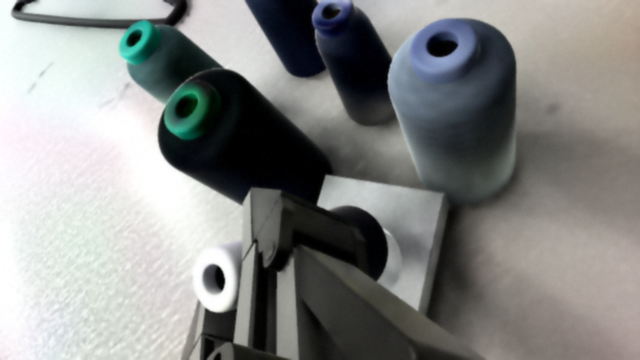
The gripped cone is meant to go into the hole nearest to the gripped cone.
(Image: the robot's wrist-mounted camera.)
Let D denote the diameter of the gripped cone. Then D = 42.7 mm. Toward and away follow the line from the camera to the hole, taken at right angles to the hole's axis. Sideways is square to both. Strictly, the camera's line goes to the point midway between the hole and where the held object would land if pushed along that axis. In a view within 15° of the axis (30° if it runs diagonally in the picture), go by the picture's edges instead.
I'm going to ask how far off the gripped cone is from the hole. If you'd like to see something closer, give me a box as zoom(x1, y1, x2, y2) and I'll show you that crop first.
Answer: zoom(160, 30, 490, 360)
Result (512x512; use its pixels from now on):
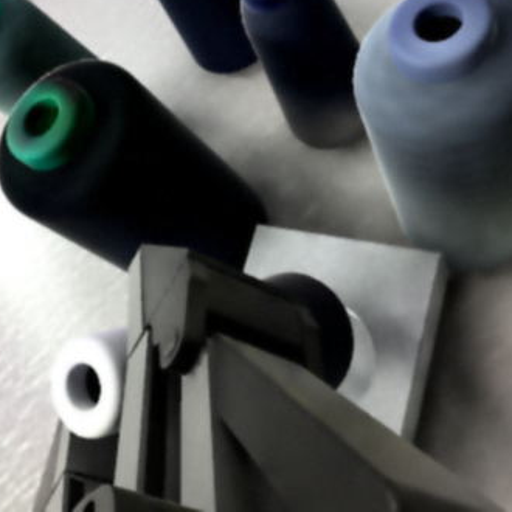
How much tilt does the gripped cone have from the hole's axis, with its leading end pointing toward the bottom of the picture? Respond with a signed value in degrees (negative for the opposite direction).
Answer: -18
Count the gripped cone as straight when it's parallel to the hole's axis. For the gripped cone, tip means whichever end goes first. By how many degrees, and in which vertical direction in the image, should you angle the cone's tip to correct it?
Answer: 18° down
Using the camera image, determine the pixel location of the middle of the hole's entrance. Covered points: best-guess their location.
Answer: (313, 358)
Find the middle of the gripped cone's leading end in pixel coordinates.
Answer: (294, 337)
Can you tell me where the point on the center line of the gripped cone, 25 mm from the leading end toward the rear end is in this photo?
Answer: (255, 346)
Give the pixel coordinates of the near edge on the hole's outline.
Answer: (368, 388)
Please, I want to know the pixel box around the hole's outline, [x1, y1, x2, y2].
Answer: [257, 299, 374, 422]
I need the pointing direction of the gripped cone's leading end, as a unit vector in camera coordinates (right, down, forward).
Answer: [0.52, 0.05, 0.86]
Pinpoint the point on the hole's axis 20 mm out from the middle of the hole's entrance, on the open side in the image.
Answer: (295, 349)
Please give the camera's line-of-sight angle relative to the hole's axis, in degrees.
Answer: 19
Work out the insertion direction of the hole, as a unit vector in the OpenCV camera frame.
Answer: [0.40, 0.34, 0.85]
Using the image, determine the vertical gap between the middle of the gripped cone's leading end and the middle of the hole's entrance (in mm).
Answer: 24.2
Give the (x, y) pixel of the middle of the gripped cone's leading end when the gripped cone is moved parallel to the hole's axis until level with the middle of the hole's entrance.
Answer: (316, 350)
